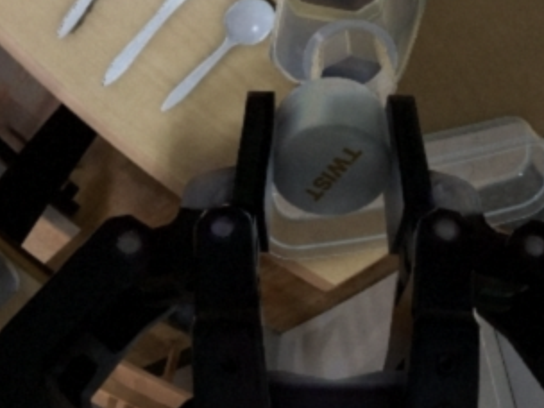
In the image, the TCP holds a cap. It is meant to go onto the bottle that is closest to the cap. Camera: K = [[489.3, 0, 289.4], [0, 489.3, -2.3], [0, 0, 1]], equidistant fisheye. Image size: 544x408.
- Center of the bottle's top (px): [353, 91]
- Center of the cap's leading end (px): [330, 127]
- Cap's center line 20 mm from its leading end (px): [330, 170]
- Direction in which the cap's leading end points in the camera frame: [0.06, -0.30, 0.95]
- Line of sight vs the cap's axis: 33 degrees
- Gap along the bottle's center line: 15.0 mm
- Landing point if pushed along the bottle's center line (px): [329, 100]

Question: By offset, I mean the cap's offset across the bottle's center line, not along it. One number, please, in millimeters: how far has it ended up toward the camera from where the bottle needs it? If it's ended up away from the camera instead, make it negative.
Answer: -2.5 mm

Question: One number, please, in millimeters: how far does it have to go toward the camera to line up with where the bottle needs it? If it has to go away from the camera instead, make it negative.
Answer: +2.5 mm
